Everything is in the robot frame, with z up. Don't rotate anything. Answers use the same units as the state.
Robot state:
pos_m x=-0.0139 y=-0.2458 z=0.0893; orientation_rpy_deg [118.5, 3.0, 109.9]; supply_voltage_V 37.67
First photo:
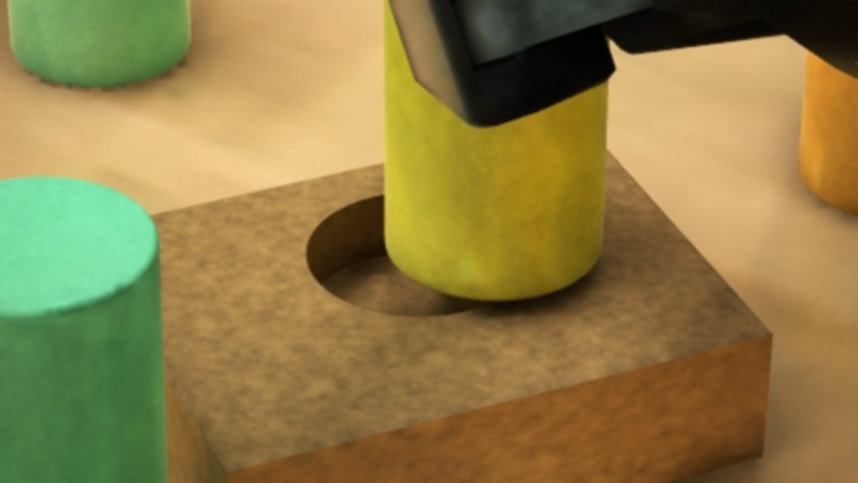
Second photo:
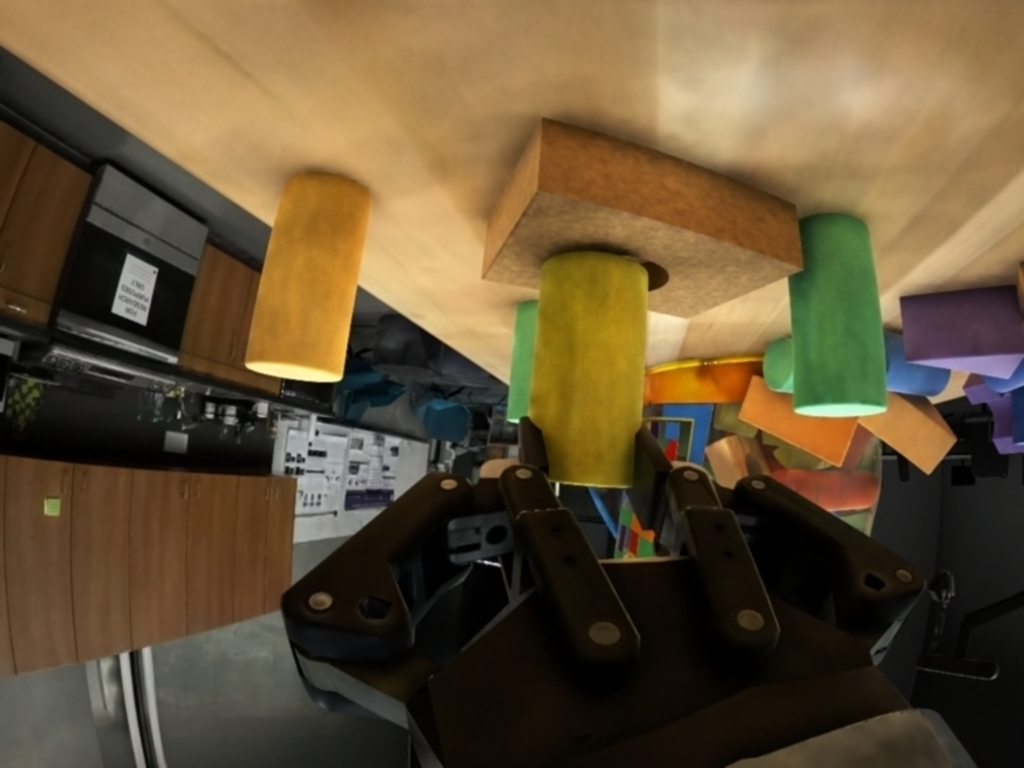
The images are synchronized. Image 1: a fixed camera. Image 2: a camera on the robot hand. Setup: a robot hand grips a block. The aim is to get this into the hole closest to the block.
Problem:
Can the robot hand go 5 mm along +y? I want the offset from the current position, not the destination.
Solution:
x=0.0000 y=0.0050 z=0.0000
